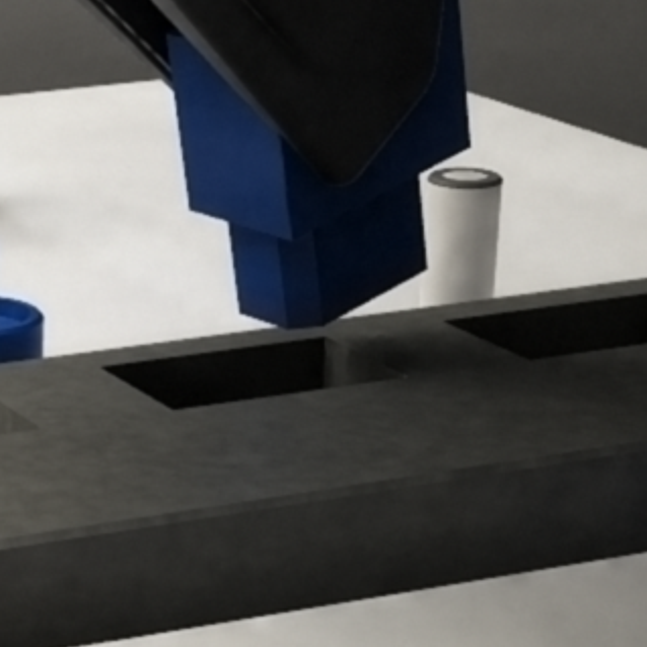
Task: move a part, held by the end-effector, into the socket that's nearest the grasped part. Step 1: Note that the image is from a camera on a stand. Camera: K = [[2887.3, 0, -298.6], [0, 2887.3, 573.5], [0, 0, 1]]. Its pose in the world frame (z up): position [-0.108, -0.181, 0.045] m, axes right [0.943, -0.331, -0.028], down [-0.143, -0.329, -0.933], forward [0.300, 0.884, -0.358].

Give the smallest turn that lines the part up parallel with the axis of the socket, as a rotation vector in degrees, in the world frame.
[-5, 12, 0]
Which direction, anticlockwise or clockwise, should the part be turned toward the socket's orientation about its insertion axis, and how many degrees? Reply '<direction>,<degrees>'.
clockwise,14
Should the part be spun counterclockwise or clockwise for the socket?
Clockwise
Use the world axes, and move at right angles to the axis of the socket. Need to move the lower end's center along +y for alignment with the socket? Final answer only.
no
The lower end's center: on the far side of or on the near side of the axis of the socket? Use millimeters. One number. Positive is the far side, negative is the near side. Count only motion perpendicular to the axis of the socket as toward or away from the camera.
+7.1
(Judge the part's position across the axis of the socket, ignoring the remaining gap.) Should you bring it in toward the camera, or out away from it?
In toward the camera
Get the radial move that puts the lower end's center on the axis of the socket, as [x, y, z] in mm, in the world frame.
[-9.7, -2.4, 0.0]
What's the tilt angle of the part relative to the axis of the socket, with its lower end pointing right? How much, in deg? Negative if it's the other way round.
+8
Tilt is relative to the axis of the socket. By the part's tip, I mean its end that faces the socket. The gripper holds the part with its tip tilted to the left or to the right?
The tip is tilted to the right.
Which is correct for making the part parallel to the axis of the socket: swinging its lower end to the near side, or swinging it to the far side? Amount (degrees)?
10° to the near side
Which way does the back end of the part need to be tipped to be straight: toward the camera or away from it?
The back end needs to be tipped away from the camera.
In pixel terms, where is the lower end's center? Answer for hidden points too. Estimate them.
(341, 286)
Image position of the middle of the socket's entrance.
(252, 371)
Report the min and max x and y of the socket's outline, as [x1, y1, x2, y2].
[99, 336, 408, 410]
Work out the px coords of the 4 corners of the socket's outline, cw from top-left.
(99, 366), (325, 336), (408, 377), (173, 410)
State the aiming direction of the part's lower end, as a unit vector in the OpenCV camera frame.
[0.20, 0.85, 0.48]
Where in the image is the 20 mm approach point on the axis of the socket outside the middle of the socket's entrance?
(262, 137)
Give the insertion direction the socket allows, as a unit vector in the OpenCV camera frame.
[0.03, 0.93, 0.36]
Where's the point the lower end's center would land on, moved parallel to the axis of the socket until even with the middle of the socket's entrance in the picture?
(338, 350)
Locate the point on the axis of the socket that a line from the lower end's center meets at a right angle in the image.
(255, 306)
